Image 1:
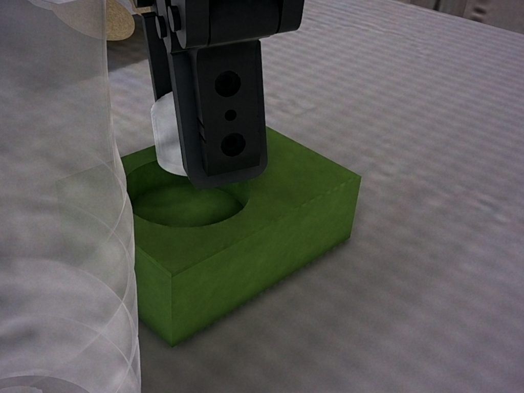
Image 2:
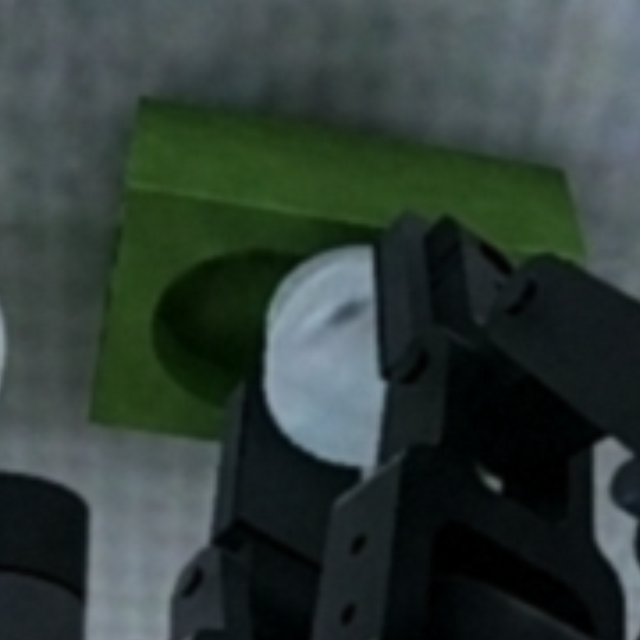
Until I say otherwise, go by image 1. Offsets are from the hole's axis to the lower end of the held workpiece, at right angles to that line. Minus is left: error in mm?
6 mm
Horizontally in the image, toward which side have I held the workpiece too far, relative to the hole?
The right.
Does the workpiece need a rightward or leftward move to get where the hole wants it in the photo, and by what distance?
Leftward, 6 mm
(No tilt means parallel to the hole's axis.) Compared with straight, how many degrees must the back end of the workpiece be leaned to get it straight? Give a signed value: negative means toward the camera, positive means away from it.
-4°
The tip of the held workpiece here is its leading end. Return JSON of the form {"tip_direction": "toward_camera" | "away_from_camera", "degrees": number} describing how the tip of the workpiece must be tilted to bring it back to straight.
{"tip_direction": "away_from_camera", "degrees": 4}
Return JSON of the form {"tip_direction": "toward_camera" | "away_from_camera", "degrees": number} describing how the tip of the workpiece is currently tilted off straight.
{"tip_direction": "toward_camera", "degrees": 4}
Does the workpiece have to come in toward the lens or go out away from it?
in
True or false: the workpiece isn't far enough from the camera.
False
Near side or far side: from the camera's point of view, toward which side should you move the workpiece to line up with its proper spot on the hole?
Near side
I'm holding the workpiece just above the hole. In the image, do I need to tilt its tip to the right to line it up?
No
